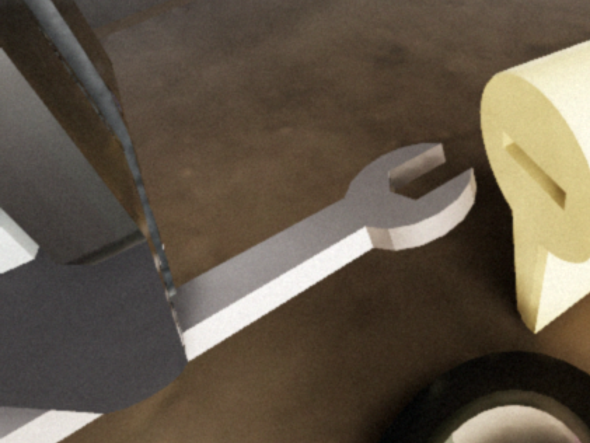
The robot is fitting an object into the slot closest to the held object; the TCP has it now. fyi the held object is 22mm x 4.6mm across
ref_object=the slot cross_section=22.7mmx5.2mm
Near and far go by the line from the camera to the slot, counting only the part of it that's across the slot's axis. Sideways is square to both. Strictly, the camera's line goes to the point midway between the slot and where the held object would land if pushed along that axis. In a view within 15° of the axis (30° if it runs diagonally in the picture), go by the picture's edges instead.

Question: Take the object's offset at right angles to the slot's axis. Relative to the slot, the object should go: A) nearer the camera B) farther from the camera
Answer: B
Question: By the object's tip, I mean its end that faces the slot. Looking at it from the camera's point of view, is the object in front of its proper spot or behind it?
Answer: front
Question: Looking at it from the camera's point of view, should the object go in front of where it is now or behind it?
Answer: behind
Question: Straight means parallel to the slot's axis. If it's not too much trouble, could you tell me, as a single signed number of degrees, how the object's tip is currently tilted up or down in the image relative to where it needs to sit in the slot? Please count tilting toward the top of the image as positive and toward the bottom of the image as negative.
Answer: +5.2°
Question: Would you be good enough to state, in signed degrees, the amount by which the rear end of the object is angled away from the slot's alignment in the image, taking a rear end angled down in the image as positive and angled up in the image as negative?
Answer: +5.2°
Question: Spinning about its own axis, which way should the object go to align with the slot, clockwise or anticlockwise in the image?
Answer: It should go clockwise.
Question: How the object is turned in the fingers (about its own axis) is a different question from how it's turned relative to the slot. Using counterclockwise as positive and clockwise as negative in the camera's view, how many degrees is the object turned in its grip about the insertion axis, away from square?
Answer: +10.3°
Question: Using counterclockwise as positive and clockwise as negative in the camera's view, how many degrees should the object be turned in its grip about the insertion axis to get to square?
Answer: -10.3°
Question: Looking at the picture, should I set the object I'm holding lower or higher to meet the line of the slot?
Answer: lower
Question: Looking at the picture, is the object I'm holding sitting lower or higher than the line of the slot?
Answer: higher
